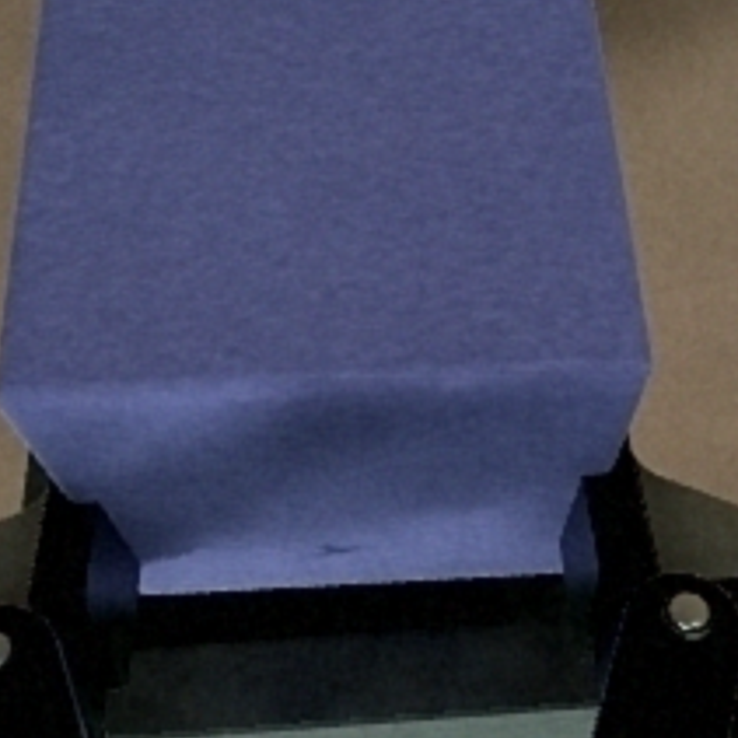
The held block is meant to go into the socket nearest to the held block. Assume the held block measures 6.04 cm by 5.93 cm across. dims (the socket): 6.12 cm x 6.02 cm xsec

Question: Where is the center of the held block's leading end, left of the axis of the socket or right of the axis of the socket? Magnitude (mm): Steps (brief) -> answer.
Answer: Leading end at (350, 393), socket at (302, 448)
Gap along the axis ≈ 9.7 mm
Pushed straight in, it lands at (355, 425)
Its miss has a component of 56.0 px right
Scale that way ≈ 6.46 px/mm
Offset = 56.0 / 6.46 = 8.7 mm
Answer: right, 8.7 mm
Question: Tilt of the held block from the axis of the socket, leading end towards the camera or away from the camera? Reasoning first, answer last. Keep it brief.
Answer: Leading end at (350, 393)
50 mm back along its center line: (327, 197)
If it were straight, that would be at (319, 164)
The difference has a component of 33.1 px towards the camera
At about 6.78 px/mm, that's 33.1 / 6.78 = 4.9 mm
Its rear end leans asin(4.9 / 50) = 6° that way, so its leading end points away from the camera
Answer: away
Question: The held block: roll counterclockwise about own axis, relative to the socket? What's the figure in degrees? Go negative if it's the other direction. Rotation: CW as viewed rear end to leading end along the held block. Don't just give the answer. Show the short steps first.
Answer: Across its leading end, its midline runs from (148, 403) to (551, 383)
Matched to the socket, that would run from (148, 405) to (551, 381)
So it's rolled about 1° clockwise
Answer: -1
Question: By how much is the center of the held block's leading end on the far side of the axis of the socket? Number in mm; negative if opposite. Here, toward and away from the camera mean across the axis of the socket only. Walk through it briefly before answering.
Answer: Leading end at (350, 393), socket at (302, 448)
Gap along the axis ≈ 9.7 mm
Pushed straight in, it lands at (355, 425)
Its miss has a component of 13.5 px away from the camera
Scale that way ≈ 5.61 px/mm
Offset = 13.5 / 5.61 = 2.4 mm
Answer: 2.4
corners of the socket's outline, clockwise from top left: (117, 303), (481, 279), (522, 621), (87, 652)
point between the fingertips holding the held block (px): (343, 354)
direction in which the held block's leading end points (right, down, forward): [0.00, 0.45, 0.89]
